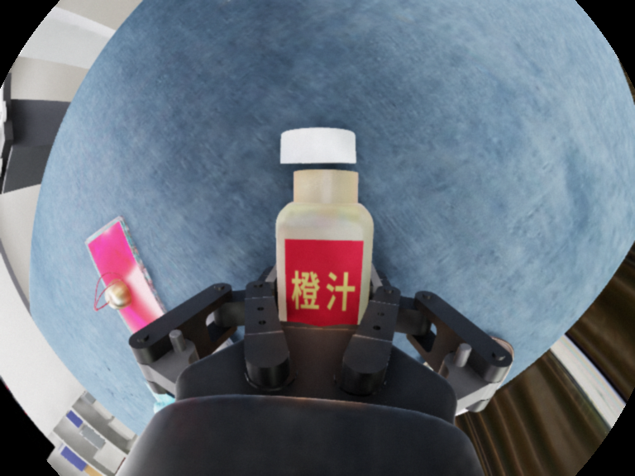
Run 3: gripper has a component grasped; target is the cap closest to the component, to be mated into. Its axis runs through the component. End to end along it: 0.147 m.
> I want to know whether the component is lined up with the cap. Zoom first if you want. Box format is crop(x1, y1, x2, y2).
crop(240, 130, 470, 360)
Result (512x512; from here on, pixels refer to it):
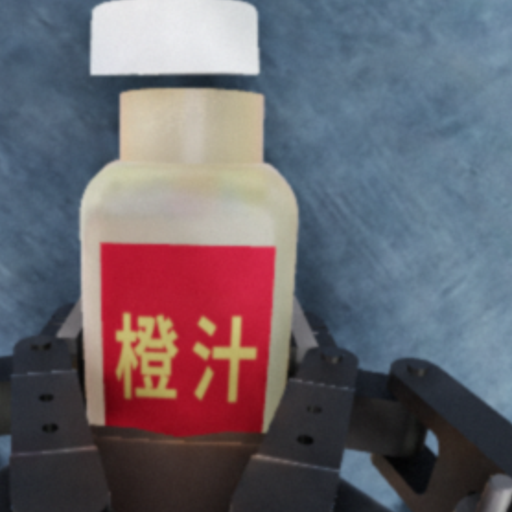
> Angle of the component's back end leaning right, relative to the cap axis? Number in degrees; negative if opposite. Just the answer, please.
-1
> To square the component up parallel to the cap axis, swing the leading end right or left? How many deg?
1 degree left
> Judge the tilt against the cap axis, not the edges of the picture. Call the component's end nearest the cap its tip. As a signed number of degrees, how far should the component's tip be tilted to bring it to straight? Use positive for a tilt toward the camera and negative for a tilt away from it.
+7°
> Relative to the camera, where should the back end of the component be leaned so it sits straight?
Away from the camera
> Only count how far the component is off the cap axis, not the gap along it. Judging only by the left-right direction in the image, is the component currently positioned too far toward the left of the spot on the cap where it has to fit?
No
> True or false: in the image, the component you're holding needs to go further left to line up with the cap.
True
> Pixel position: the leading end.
(192, 95)
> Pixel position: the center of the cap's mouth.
(174, 73)
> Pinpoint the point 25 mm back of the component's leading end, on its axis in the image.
(190, 196)
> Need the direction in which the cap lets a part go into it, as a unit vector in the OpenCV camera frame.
[-0.01, -0.95, -0.30]
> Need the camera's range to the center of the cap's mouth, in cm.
12.9 cm
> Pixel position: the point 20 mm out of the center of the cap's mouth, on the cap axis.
(175, 155)
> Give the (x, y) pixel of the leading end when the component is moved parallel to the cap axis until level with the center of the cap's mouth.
(191, 73)
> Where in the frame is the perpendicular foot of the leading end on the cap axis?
(175, 95)
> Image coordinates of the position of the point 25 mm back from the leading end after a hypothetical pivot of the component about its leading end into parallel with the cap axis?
(192, 194)
